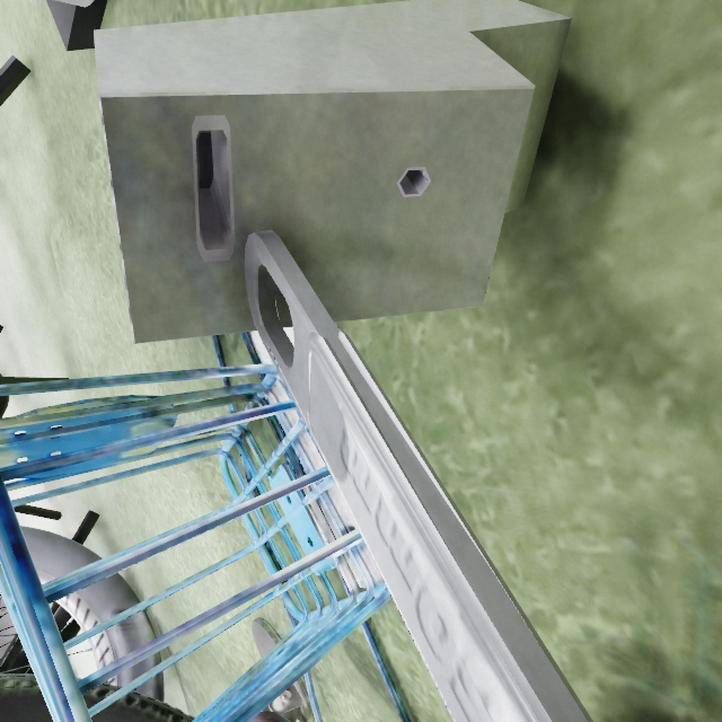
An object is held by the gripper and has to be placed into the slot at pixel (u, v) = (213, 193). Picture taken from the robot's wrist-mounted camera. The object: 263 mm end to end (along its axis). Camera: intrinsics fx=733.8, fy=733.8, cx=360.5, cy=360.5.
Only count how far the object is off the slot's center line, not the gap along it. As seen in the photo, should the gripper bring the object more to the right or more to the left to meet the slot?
It should bring it more to the left.

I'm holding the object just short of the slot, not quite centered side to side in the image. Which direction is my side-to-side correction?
Leftward.

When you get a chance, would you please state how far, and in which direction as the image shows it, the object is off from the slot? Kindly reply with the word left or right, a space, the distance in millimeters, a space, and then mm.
right 3.4 mm

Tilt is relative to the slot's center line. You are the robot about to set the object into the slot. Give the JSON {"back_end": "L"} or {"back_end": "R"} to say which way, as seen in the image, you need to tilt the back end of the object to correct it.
{"back_end": "L"}

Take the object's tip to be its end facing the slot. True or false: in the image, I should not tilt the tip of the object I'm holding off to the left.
True

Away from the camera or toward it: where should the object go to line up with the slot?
Toward it

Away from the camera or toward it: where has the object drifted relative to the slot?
Away from it

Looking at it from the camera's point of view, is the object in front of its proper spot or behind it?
behind
